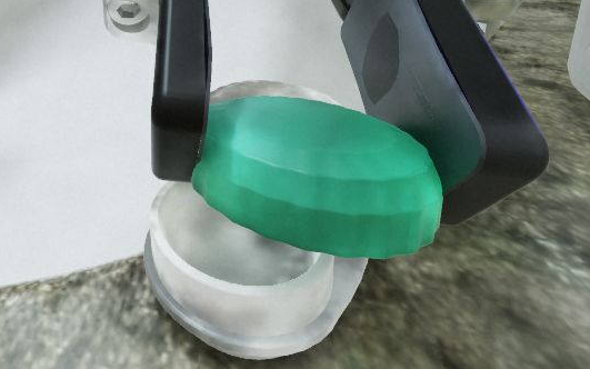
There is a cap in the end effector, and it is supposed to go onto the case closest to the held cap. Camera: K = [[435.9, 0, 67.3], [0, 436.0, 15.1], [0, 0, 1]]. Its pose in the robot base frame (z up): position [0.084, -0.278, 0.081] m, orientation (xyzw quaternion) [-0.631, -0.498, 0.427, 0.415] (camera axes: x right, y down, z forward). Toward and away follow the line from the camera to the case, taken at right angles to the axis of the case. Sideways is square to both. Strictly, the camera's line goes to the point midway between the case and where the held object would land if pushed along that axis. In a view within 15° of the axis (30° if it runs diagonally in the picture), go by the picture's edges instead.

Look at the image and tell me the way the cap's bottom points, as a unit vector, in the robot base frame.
[0.14, -0.15, -0.98]

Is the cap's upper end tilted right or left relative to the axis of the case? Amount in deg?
right, 3°

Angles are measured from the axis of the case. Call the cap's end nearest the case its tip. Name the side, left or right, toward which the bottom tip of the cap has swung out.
left

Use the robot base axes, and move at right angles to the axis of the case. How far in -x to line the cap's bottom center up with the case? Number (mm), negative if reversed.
3.5

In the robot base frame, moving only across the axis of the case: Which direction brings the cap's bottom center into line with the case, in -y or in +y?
-y

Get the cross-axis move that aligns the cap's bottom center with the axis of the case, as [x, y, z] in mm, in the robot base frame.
[-3.5, -8.0, 0.0]

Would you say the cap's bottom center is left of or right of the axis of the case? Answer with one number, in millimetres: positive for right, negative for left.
8.7

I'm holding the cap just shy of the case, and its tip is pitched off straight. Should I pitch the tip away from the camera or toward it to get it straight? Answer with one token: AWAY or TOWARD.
AWAY

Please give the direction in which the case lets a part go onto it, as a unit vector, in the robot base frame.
[0.00, 0.00, -1.00]
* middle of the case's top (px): (235, 218)
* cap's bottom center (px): (297, 186)
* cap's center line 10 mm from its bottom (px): (303, 121)
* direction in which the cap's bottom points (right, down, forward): [0.00, 0.99, 0.14]
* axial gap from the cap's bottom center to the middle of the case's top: 6.9 mm
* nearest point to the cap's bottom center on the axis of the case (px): (234, 181)
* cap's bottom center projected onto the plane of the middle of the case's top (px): (296, 223)
